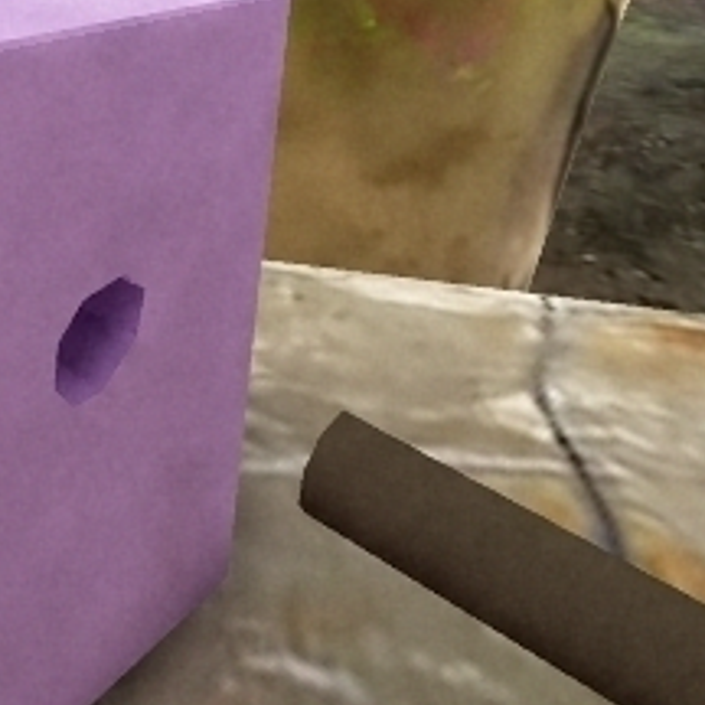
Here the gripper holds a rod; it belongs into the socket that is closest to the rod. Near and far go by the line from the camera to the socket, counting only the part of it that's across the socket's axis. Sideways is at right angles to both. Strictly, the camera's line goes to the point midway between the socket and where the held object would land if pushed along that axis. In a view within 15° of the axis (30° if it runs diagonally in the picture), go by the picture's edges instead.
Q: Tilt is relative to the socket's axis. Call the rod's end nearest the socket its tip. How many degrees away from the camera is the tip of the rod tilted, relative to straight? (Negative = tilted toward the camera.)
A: -3°
